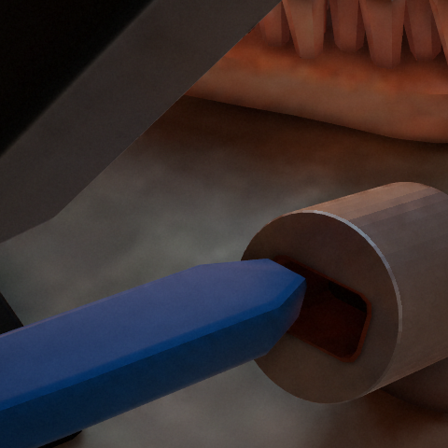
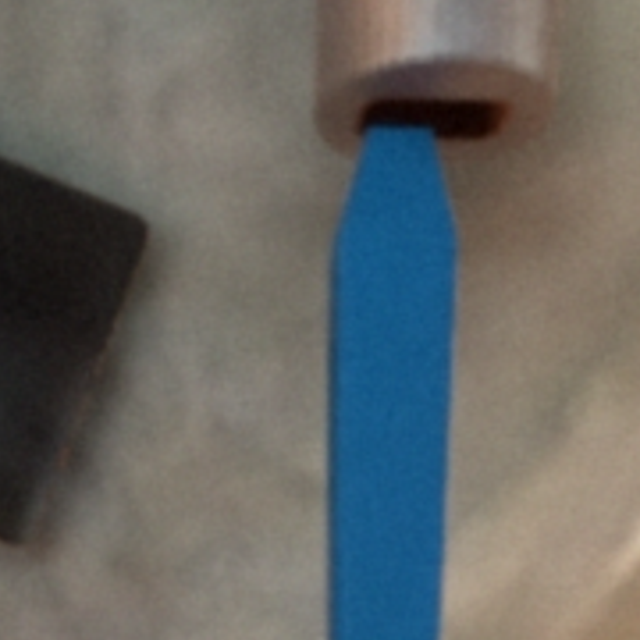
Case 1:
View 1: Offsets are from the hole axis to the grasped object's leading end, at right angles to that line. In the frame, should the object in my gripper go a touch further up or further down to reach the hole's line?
down

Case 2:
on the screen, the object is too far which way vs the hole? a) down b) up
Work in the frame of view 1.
b

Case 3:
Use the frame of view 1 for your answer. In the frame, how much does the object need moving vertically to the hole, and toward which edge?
4 mm, toward the bottom edge

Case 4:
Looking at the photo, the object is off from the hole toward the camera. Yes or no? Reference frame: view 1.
No

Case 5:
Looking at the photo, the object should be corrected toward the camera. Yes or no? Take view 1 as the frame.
Yes
